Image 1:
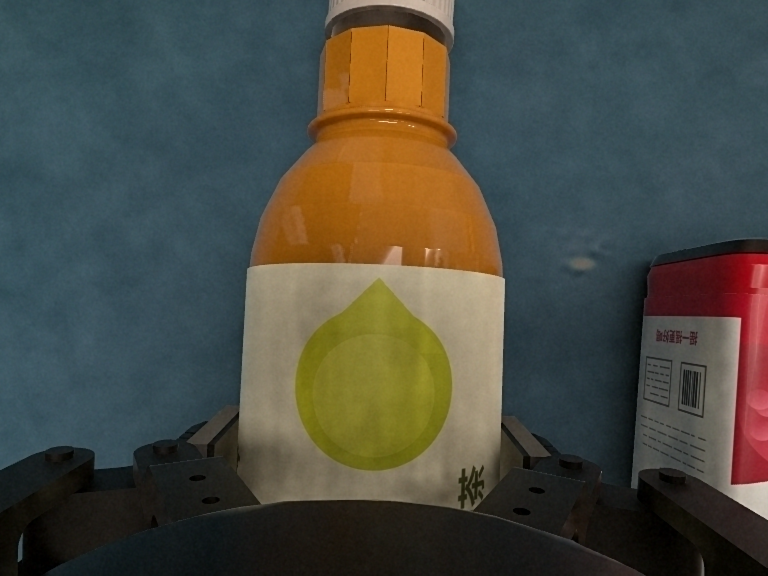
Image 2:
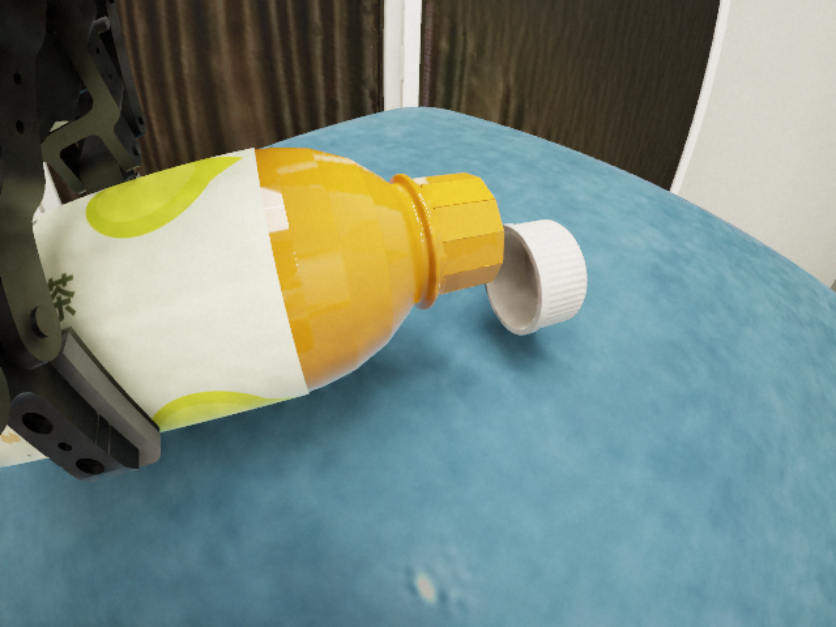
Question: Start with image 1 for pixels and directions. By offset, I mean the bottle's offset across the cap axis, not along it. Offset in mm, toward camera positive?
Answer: 24.9 mm

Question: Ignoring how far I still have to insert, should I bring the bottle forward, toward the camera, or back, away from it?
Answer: I should bring it back.

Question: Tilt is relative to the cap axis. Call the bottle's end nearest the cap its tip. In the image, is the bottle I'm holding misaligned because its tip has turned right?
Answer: No
